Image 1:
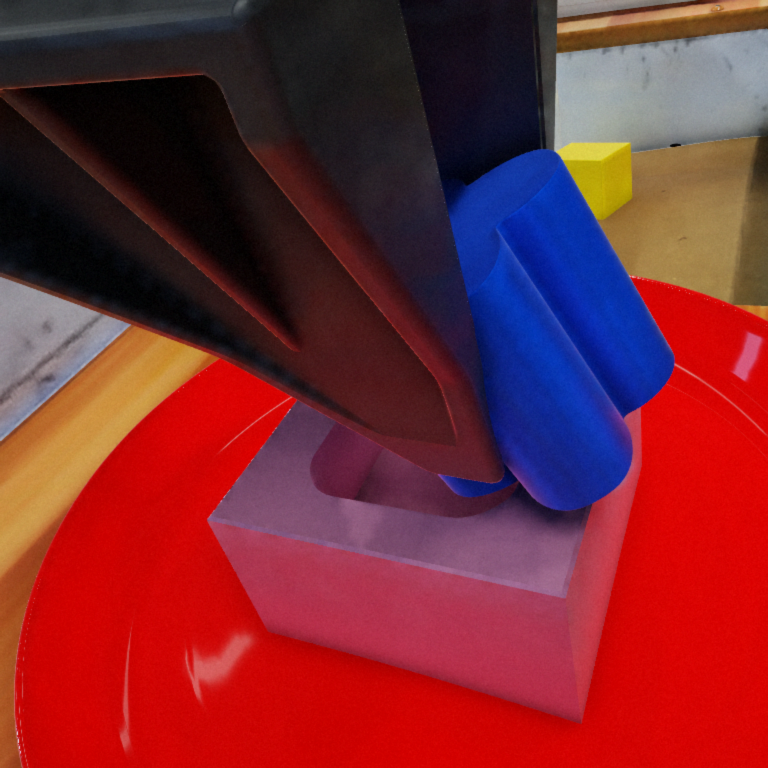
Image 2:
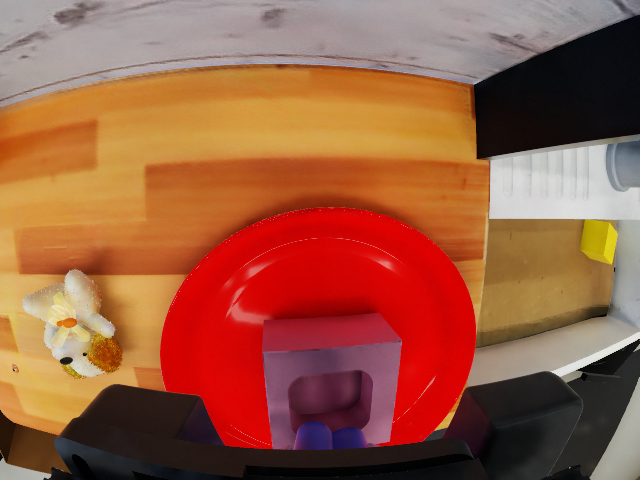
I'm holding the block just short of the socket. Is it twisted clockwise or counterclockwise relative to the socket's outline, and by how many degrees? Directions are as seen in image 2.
Clockwise, 13 degrees.
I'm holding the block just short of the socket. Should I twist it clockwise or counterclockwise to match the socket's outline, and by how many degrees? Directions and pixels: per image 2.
Counterclockwise, 13 degrees.
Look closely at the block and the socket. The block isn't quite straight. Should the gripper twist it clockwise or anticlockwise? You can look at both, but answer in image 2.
anticlockwise
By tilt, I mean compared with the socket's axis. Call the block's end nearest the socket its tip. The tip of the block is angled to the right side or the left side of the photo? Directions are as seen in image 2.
It is angled to the right side.
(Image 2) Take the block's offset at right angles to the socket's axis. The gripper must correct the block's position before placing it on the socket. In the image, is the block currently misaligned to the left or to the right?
To the left
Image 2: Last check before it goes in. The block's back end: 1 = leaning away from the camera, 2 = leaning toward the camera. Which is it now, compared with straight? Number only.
2
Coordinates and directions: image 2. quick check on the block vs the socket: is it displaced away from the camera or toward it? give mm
away from the camera, 25.0 mm
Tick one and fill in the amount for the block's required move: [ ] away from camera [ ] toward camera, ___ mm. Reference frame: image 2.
Toward camera, 25.0 mm
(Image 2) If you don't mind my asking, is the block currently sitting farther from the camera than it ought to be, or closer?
farther
